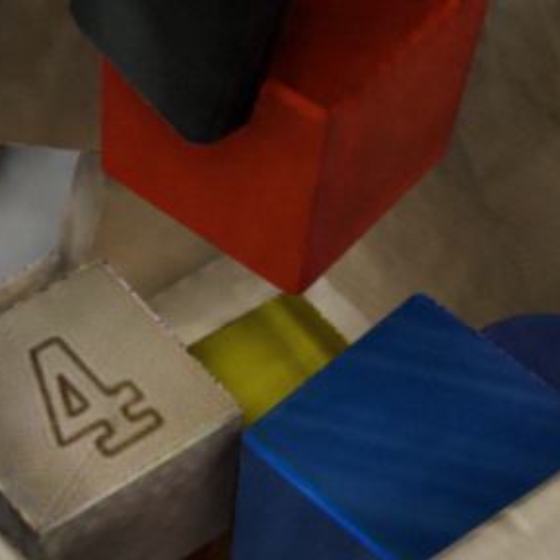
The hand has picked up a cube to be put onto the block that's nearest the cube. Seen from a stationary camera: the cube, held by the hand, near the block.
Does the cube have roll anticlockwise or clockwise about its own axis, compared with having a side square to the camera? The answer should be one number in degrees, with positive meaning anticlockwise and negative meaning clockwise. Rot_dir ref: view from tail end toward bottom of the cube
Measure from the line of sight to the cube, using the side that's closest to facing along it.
-32
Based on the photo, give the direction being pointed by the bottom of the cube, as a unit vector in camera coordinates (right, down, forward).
[0.03, 0.47, 0.88]
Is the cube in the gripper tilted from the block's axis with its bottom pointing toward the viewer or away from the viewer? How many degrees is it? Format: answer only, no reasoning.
2 deg away
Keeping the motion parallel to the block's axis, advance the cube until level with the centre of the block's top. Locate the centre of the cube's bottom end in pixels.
(249,394)
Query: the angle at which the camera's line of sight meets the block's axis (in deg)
37
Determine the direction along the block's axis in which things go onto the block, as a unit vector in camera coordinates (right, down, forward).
[0.05, 0.50, 0.87]
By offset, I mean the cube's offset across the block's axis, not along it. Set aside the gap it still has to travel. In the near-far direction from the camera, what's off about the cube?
It's too near the camera.
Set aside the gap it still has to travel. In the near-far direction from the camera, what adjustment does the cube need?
Move it farther from the camera.
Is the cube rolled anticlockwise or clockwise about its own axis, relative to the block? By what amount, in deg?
14 deg anticlockwise
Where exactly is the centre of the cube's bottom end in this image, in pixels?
(273,162)
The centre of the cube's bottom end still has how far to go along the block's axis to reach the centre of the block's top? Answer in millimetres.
44.5 mm
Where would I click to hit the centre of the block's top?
(276,390)
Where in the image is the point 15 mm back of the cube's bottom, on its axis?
(288,62)
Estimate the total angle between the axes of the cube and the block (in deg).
2
